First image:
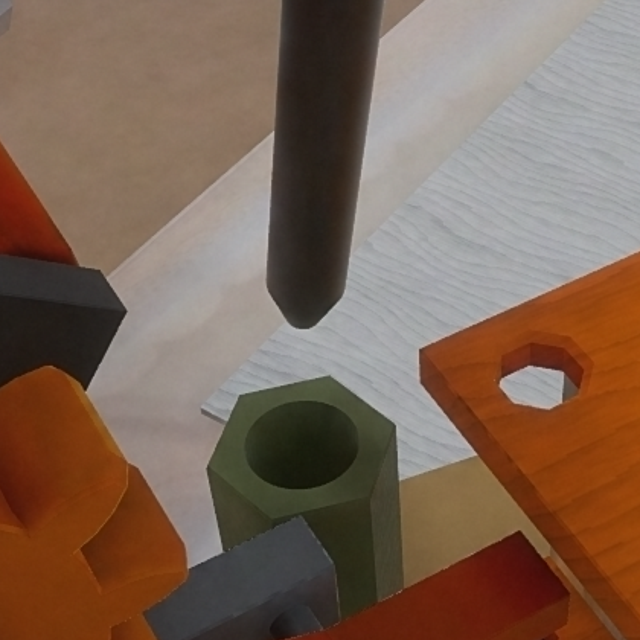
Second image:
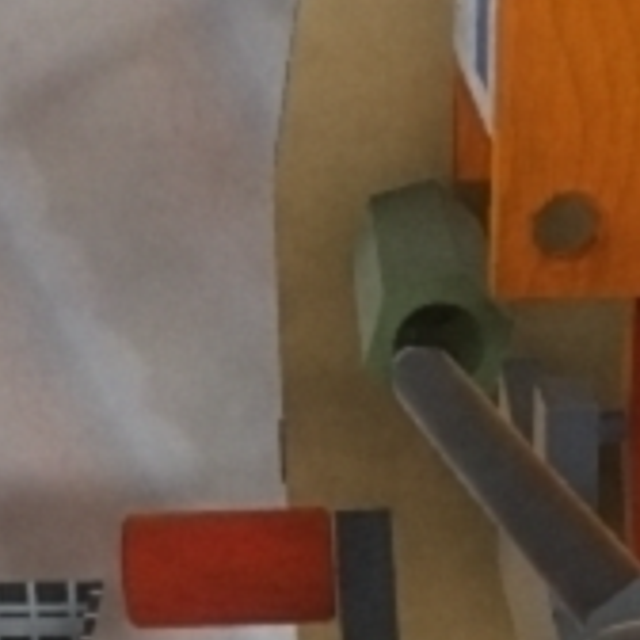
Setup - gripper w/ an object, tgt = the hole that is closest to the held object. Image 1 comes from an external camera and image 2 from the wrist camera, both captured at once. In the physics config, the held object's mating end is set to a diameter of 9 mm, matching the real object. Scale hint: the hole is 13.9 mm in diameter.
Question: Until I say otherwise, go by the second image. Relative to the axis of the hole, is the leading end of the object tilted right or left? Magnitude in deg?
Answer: Left, 13 degrees

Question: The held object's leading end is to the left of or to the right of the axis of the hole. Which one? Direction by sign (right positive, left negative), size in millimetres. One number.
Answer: -4.7

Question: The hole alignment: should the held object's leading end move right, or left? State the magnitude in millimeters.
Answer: Right, 4.7 mm

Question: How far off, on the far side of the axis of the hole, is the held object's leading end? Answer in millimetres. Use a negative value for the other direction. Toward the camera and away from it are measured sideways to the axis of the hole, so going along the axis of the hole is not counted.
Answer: -5.2
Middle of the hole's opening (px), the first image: (301, 443)
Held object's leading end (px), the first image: (302, 315)
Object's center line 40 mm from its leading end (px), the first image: (325, 76)
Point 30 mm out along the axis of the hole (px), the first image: (279, 262)
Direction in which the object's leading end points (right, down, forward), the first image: [-0.14, 0.54, 0.83]
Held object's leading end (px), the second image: (409, 360)
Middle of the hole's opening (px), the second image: (439, 346)
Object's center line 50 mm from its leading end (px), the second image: (539, 514)
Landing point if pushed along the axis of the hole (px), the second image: (402, 320)
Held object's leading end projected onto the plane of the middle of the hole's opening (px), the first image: (312, 400)

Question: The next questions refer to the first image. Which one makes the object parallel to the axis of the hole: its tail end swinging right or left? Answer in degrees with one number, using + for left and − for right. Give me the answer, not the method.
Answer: 7
